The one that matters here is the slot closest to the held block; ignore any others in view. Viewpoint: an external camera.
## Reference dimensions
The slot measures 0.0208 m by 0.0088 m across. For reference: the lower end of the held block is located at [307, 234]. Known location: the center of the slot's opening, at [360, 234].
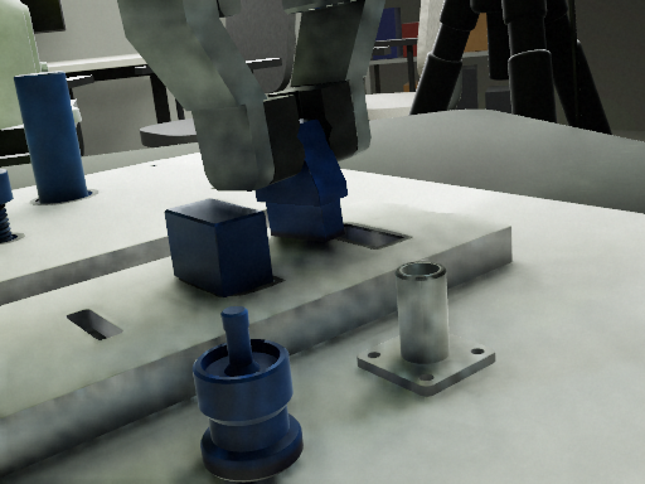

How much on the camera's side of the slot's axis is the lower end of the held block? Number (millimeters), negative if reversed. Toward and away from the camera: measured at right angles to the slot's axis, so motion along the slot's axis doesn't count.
-0.4
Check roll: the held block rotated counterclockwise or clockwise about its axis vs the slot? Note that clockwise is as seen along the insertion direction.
Counterclockwise
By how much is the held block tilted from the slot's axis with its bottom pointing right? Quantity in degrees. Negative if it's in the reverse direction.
3.1
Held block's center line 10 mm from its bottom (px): [300, 193]
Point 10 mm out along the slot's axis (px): [357, 192]
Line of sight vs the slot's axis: 73.6 degrees
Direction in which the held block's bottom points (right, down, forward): [0.15, 0.95, 0.27]
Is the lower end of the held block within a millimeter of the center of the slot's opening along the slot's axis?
Yes
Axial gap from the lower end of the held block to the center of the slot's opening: 1.0 mm
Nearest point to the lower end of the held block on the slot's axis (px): [360, 230]
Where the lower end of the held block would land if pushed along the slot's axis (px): [307, 238]
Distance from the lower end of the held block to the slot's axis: 12.5 mm
